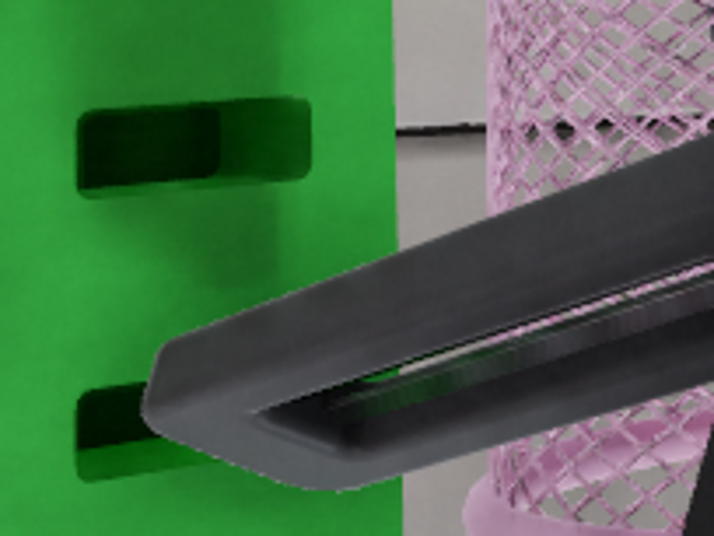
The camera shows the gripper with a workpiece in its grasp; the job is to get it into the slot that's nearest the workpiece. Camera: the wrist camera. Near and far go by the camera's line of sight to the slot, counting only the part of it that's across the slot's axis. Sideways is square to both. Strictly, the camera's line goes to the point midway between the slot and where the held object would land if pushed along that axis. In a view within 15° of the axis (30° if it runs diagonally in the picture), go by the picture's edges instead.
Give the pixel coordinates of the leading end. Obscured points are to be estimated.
[230, 425]
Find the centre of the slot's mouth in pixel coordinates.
[199, 419]
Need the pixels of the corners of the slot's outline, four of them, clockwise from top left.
[75, 391], [315, 356], [316, 445], [74, 485]
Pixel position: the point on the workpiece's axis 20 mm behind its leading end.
[414, 363]
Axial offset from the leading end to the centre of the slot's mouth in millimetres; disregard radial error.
5 mm
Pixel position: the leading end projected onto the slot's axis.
[232, 425]
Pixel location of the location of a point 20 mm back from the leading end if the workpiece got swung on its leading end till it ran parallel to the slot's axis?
[383, 453]
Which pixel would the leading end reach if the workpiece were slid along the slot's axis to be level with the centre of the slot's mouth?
[197, 419]
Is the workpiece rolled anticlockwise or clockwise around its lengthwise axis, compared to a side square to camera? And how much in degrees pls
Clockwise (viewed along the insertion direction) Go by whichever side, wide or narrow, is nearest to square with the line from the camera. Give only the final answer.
Clockwise, 34.5 degrees
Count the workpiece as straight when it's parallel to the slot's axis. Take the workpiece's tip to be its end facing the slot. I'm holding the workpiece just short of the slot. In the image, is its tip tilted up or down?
Down
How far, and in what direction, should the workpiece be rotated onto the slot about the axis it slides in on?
26.5 degrees counterclockwise
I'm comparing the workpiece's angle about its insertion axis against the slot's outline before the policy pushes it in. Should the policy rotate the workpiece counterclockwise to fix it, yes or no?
Yes.
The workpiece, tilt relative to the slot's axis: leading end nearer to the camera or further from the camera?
Nearer
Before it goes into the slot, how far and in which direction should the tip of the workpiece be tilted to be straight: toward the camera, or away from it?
3.3° away from the camera
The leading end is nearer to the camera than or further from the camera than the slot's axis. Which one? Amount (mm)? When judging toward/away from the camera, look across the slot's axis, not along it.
0 mm
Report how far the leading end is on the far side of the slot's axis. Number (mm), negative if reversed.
0
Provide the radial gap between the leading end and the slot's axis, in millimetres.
0 mm
